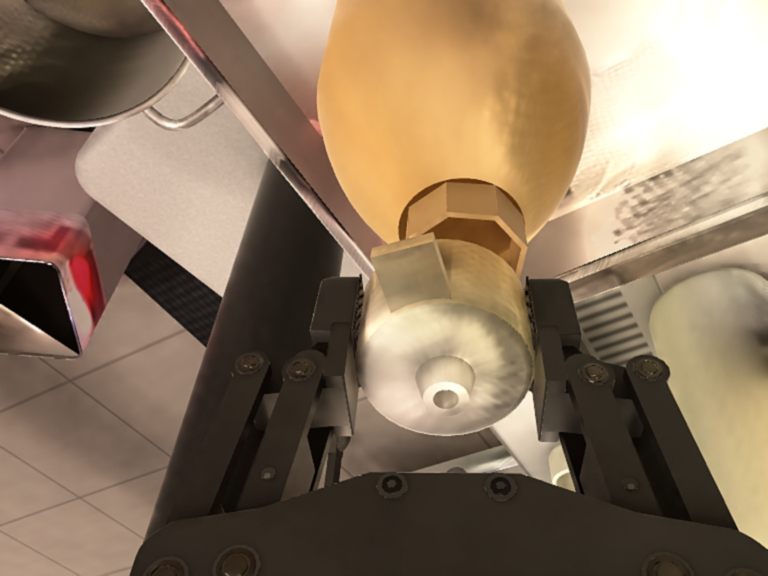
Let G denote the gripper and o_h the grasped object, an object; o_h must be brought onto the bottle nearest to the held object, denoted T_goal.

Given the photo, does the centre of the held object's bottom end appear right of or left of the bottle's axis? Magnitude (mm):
5 mm left
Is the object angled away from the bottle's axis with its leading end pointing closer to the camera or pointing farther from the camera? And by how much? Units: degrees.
8 degrees farther
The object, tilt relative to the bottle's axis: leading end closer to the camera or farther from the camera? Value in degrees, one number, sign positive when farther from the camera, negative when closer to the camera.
8
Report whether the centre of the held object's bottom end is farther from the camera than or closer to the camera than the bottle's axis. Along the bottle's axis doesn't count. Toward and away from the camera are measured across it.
Closer
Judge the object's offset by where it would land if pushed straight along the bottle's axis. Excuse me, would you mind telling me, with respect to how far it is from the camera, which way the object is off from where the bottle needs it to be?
Too near the camera
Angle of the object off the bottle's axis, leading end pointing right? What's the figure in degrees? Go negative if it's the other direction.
-1
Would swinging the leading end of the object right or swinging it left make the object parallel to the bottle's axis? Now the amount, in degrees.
1 degree right
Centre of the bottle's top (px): (464, 261)
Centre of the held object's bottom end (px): (443, 306)
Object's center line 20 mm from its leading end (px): (445, 364)
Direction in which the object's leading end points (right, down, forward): [0.05, -0.57, 0.82]
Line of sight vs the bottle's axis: 40 degrees
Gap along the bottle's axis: 18 mm
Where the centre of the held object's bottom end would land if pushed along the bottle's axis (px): (442, 256)
